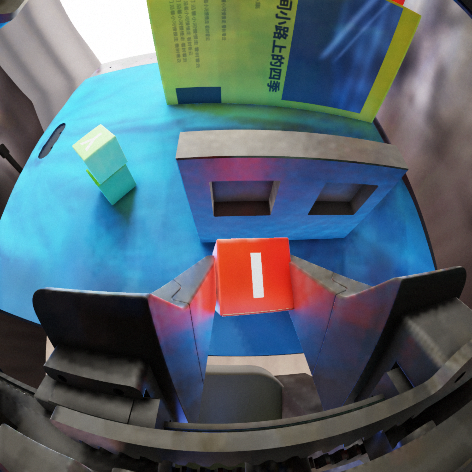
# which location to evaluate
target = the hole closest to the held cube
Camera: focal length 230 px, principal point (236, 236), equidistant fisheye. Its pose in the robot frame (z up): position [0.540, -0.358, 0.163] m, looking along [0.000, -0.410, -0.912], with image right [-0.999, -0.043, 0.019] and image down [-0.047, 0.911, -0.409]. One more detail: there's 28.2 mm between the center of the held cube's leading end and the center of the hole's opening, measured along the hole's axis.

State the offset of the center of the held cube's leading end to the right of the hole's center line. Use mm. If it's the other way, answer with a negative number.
0.0
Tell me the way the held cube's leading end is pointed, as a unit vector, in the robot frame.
[0.10, -0.98, 0.17]
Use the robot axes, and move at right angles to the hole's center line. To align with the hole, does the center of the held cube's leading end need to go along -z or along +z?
-z
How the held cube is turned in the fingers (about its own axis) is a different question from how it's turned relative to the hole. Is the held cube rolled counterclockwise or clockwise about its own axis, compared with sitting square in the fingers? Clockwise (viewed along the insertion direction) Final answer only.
clockwise
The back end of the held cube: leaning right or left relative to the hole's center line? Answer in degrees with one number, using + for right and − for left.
1
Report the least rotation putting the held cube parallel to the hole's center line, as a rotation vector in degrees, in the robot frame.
[10, 1, -1]
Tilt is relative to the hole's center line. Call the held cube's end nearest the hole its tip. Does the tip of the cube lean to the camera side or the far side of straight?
It leans to the camera side, by 10°.
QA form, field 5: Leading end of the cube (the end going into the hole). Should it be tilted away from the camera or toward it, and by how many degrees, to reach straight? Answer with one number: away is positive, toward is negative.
10°
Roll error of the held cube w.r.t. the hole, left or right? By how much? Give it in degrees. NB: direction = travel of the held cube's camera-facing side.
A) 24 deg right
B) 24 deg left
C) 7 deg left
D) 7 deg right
D
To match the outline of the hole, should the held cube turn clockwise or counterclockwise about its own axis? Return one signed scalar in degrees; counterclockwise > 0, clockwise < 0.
7
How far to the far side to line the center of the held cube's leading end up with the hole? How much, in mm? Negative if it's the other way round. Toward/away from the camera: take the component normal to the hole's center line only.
5.6
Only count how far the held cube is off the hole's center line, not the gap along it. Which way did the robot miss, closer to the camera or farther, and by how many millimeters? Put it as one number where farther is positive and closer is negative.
-5.6 mm
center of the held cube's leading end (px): (246, 245)
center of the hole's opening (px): (243, 200)
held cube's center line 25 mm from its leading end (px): (250, 300)
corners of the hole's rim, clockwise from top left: (209, 181), (281, 180), (270, 215), (213, 216)
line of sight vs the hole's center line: 57 deg
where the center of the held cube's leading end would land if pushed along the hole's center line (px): (243, 194)
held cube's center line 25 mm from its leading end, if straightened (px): (249, 300)
